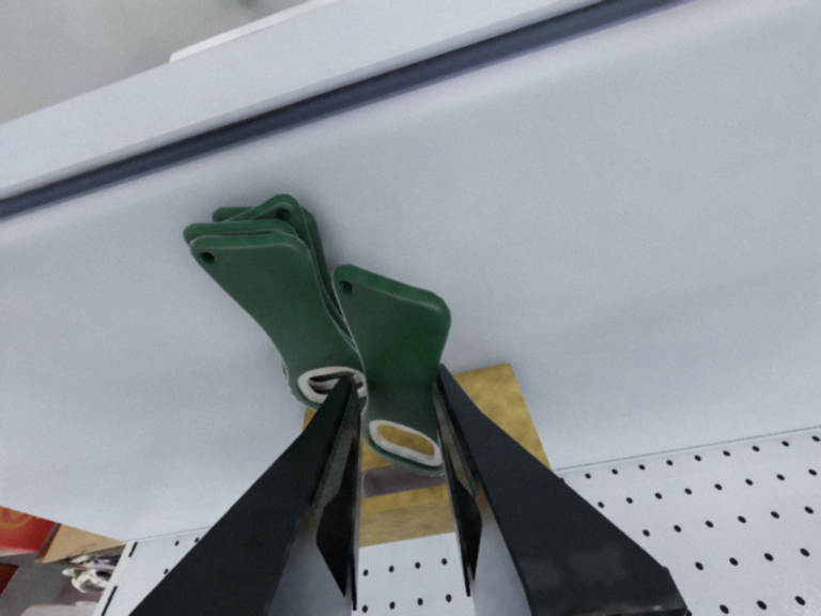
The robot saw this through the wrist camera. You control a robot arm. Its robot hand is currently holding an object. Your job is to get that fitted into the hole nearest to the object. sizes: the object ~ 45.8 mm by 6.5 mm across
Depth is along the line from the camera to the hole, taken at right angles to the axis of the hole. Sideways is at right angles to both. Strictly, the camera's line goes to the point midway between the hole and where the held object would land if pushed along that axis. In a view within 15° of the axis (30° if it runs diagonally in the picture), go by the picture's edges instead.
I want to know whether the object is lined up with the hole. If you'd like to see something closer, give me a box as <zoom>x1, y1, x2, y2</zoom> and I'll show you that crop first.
<zoom>140, 180, 470, 510</zoom>
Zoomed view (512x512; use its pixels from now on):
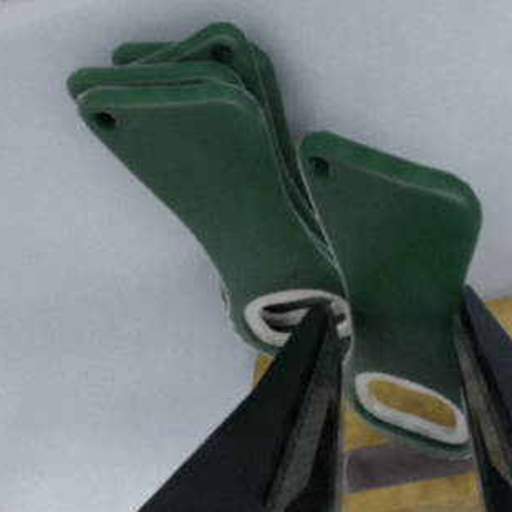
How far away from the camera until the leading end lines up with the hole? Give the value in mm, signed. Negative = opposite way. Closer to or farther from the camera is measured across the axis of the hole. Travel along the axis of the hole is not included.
-0.6
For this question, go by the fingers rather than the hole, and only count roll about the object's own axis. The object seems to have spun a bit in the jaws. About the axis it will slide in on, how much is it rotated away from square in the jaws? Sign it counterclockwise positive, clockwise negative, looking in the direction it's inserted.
-25°
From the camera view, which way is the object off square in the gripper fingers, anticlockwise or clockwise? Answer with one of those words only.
clockwise
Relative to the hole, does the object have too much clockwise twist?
Yes.
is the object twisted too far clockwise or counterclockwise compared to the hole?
clockwise
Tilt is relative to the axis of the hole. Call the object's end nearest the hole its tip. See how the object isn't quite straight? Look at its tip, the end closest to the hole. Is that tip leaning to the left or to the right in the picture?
Left
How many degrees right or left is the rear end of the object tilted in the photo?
11° right.
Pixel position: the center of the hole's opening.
(423, 457)
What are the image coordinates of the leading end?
(417, 445)
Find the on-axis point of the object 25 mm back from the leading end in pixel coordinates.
(411, 401)
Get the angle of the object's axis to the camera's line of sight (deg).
27
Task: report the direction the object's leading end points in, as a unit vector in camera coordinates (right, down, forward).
[0.07, 0.79, 0.61]
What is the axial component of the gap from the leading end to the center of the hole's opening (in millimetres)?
8.1
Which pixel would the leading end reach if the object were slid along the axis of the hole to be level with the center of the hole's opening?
(423, 455)
